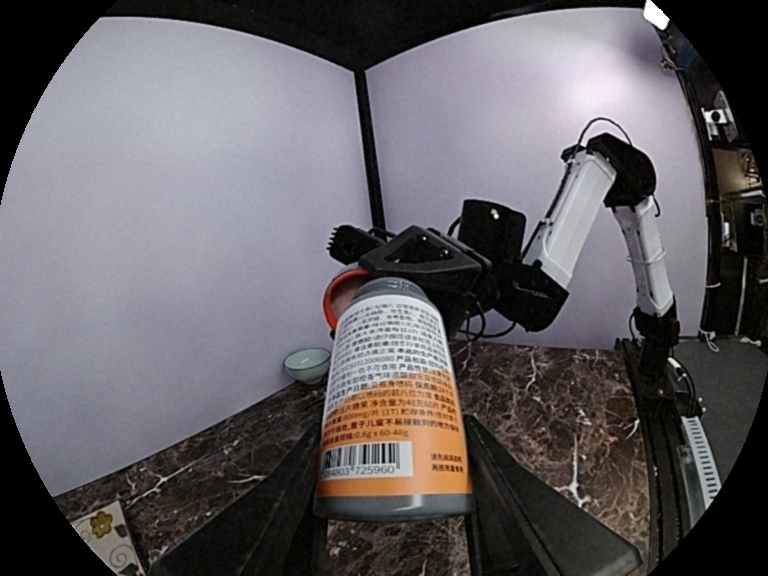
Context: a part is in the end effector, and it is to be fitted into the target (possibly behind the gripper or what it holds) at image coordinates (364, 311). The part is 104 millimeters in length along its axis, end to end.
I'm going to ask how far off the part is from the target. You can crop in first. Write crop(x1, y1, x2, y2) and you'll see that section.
crop(180, 106, 650, 576)
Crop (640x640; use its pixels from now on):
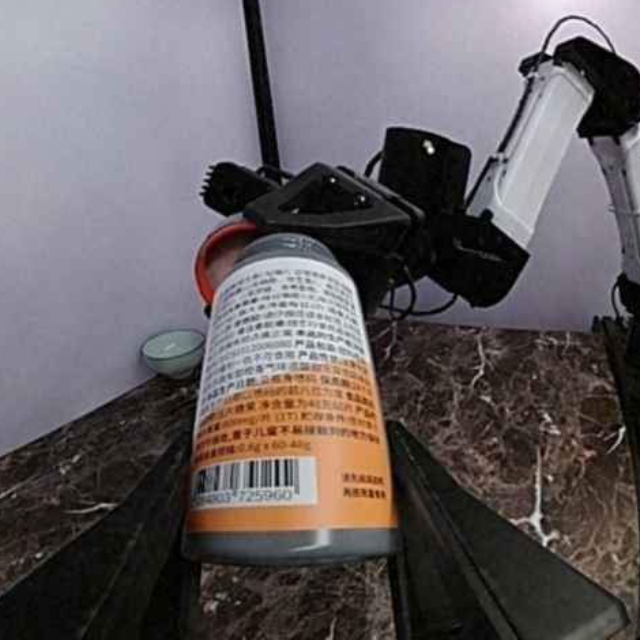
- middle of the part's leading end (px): [285, 274]
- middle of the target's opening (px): [251, 279]
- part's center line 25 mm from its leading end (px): [286, 322]
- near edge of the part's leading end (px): [290, 231]
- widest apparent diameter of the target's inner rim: 106 px
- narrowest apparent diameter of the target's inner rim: 92 px
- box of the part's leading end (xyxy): [232, 231, 337, 310]
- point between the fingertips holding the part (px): [290, 444]
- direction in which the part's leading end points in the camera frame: [0.00, -0.62, 0.79]
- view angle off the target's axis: 28°
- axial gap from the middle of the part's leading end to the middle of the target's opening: 11.5 mm
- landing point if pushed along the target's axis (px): [285, 262]
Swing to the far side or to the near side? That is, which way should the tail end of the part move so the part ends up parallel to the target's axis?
near side
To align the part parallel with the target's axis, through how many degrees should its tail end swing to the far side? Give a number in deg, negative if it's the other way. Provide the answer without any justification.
-15
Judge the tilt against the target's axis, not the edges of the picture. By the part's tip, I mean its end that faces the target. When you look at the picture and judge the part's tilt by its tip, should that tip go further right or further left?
The tip should go further right.
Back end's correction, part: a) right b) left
b
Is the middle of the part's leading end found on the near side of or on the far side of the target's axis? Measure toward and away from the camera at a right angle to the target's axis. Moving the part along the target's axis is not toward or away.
near side
